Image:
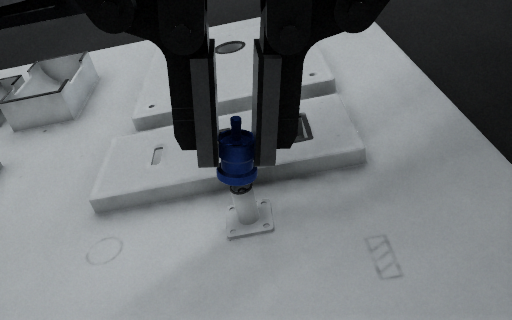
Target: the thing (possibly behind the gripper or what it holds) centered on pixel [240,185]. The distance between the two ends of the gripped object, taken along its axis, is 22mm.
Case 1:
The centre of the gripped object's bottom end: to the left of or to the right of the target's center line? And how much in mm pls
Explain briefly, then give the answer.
Leading end at (237, 175), target at (240, 185)
Gap along the axis ≈ 4.5 mm
Pushed straight on, it lands at (239, 185)
Its miss has a component of 0.9 px left
Scale that way ≈ 2.8 px/mm
Offset = 0.9 / 2.8 = 0.3 mm
So: Left, 0.3 mm
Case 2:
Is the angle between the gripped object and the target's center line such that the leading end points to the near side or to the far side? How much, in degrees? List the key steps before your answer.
Leading end at (237, 175)
20 mm back along its center line: (236, 124)
If it were straight, that would be at (224, 127)
The difference has a component of 1.5 px to the far side
At about 1.52 px/mm, that's 1.5 / 1.52 = 1.0 mm
Its back end leans asin(1.0 / 20) = 3° that way, so its leading end points to the near side
So: Near side, 3°
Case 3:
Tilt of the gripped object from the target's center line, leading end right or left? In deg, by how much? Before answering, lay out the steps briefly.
Leading end at (237, 175)
20 mm back along its center line: (236, 124)
If it were straight, that would be at (224, 127)
The difference has a component of 12.5 px right
At about 3.05 px/mm, that's 12.5 / 3.05 = 4.1 mm
Its back end leans asin(4.1 / 20) = 12° that way, so its leading end points left
So: Left, 12°
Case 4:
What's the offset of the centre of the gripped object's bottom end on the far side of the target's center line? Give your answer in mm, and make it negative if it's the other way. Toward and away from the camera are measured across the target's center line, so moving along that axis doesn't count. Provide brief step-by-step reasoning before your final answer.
Leading end at (237, 175), target at (240, 185)
Gap along the axis ≈ 4.5 mm
Pushed straight on, it lands at (239, 185)
Its miss has a component of 0.6 px to the far side
Scale that way ≈ 1.7 px/mm
Offset = 0.6 / 1.7 = 0.4 mm
So: +0.4
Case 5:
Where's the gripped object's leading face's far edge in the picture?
(234, 165)
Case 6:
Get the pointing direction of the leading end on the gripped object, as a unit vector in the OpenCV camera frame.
[-0.01, 0.86, 0.51]
